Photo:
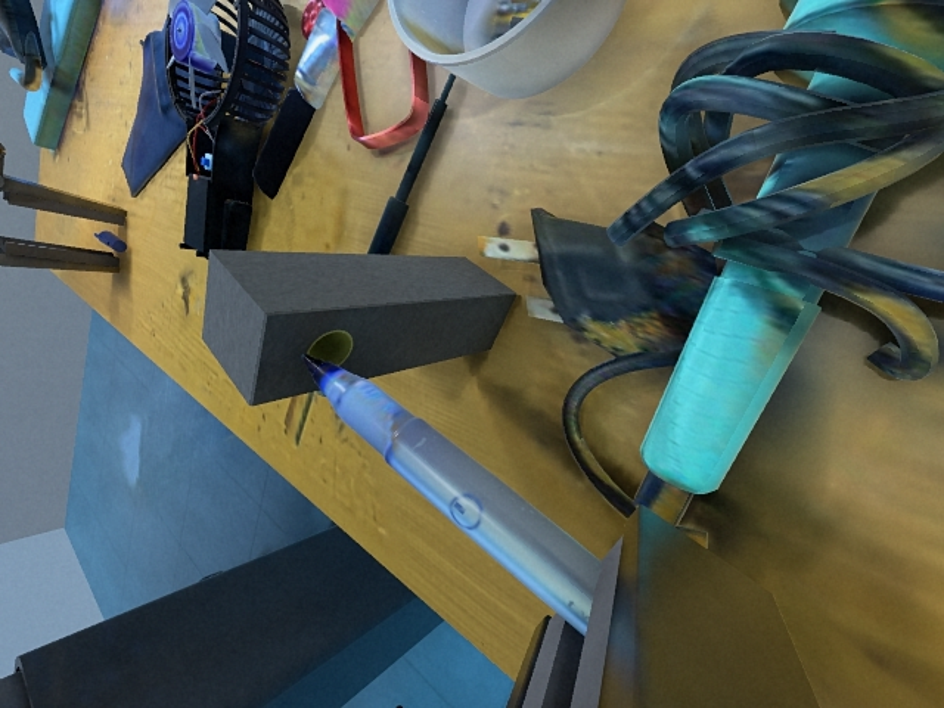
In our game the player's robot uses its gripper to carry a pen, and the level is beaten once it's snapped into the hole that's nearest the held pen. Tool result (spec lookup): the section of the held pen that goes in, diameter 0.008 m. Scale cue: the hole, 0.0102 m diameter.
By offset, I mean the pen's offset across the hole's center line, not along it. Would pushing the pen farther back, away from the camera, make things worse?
No

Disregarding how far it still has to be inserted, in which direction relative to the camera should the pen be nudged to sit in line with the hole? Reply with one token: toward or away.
away

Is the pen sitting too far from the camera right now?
No

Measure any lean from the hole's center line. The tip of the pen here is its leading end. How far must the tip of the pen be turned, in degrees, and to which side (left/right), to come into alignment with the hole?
7 degrees, right

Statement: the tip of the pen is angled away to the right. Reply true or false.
false

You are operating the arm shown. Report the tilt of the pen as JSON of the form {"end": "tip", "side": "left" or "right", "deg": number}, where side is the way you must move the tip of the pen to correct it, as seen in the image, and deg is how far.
{"end": "tip", "side": "right", "deg": 7}

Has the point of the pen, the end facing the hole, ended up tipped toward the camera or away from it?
Toward the camera

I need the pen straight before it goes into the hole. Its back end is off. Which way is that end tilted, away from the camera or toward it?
Away from the camera.

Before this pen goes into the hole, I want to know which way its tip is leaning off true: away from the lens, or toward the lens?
Toward the lens

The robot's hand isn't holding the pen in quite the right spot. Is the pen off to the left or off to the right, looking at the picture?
It's off to the left.

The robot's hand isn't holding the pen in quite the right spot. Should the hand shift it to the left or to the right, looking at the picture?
It should shift it to the right.

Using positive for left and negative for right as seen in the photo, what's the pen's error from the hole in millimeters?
+4.6 mm
